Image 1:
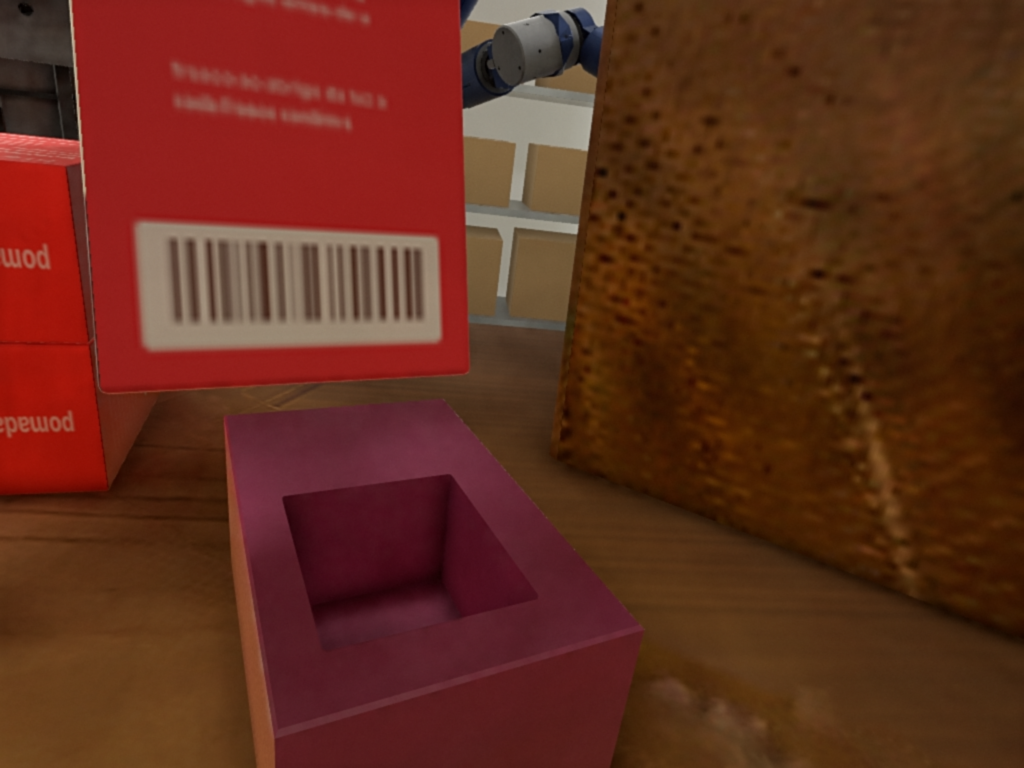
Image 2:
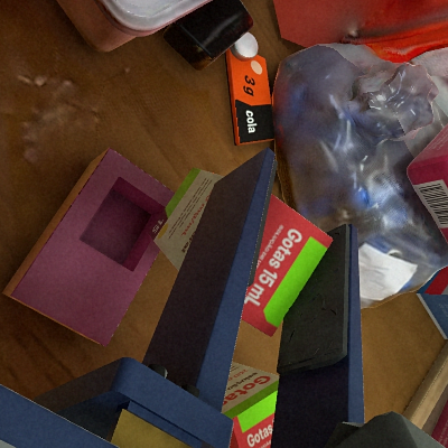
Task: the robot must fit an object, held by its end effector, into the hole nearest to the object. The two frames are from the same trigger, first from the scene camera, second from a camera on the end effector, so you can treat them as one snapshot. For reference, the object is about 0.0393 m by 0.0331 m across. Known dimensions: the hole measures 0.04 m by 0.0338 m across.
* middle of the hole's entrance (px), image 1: [400, 543]
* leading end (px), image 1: [279, 373]
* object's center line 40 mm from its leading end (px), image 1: [261, 27]
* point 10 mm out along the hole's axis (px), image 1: [403, 493]
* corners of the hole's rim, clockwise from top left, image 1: [281, 496], [450, 473], [540, 598], [322, 651]
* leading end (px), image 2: [197, 218]
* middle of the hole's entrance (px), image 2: [125, 223]
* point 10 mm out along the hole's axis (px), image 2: [131, 221]
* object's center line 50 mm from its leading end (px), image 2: [229, 239]
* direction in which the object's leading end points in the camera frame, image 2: [-0.32, -0.10, 0.94]
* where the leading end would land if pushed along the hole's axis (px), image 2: [167, 224]
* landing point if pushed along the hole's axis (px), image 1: [283, 619]
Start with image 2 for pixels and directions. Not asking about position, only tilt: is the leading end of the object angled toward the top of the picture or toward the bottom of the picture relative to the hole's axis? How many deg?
up, 13°
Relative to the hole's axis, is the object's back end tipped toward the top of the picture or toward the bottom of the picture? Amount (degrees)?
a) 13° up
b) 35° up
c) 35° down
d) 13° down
d
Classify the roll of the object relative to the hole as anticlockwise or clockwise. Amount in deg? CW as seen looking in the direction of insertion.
anticlockwise, 1°
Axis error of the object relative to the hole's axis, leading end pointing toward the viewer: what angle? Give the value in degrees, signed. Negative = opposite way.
-14
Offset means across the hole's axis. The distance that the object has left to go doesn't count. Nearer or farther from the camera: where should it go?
nearer
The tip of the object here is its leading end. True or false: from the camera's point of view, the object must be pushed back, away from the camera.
False
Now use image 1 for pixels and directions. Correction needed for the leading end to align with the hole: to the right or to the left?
right
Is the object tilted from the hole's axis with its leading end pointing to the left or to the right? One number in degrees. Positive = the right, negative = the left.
4
